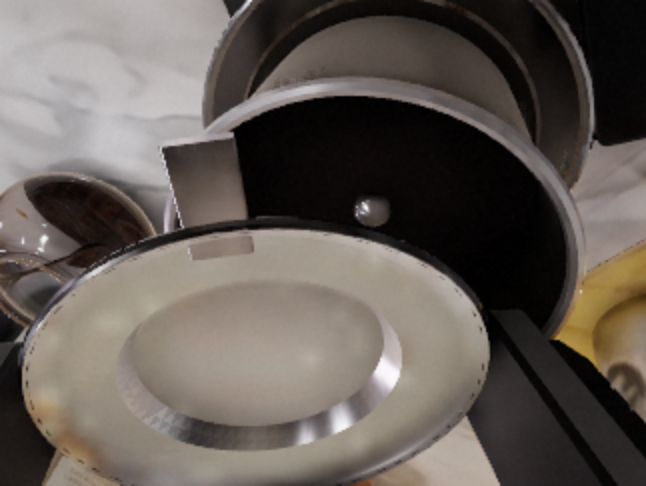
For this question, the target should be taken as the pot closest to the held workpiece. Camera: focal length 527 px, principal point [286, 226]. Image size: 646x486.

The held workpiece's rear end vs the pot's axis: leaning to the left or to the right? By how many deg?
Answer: right, 18°

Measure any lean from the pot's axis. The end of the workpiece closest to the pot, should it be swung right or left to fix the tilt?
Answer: It should be swung right.

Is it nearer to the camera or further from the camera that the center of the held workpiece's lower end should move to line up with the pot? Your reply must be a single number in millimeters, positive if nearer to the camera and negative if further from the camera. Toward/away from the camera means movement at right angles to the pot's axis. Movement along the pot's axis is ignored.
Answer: 8.0

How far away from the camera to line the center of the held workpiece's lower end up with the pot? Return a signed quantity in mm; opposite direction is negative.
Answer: -8.0

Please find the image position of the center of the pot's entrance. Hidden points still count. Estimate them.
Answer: [355, 277]

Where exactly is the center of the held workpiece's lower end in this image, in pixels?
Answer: [259, 350]

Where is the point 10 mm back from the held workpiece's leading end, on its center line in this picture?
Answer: [262, 402]

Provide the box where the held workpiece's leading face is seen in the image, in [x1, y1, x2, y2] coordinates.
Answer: [129, 256, 386, 419]

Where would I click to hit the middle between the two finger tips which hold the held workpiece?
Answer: [261, 366]

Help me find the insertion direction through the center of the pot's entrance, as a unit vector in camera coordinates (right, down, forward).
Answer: [0.23, -0.60, 0.76]

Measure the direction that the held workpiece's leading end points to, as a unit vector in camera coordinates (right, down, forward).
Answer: [-0.08, -0.64, 0.77]

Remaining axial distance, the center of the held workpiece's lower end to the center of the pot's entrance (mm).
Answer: 15.5 mm

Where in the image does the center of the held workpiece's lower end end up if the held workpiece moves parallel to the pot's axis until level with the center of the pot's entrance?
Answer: [281, 288]

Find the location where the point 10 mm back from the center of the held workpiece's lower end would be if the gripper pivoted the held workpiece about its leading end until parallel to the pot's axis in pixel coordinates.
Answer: [242, 400]
